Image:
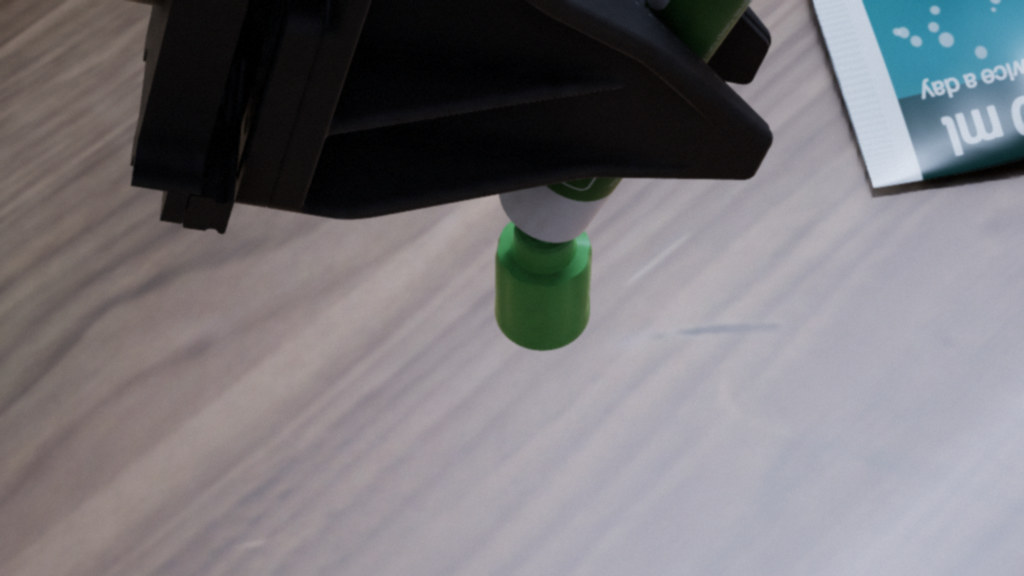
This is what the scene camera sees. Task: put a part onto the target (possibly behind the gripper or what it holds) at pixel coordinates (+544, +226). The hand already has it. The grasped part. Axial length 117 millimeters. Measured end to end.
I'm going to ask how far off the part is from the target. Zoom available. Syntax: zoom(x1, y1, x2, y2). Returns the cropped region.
zoom(470, 130, 610, 270)
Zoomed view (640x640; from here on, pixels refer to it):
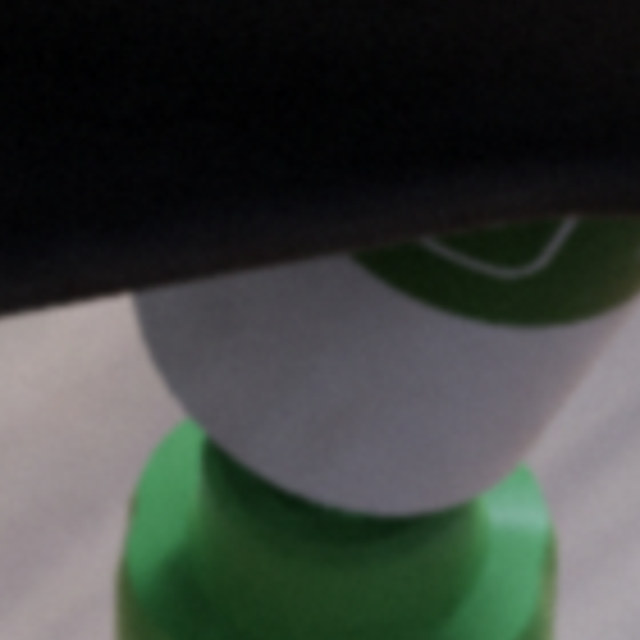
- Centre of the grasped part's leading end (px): (338, 328)
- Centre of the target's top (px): (340, 443)
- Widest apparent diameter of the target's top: 277 px
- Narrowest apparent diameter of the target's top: 227 px
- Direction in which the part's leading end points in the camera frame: [-0.35, 0.50, 0.79]
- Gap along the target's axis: 8 mm
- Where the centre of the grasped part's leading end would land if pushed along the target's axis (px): (336, 443)
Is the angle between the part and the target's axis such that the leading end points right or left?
Left
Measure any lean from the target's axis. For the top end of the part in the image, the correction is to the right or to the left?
left
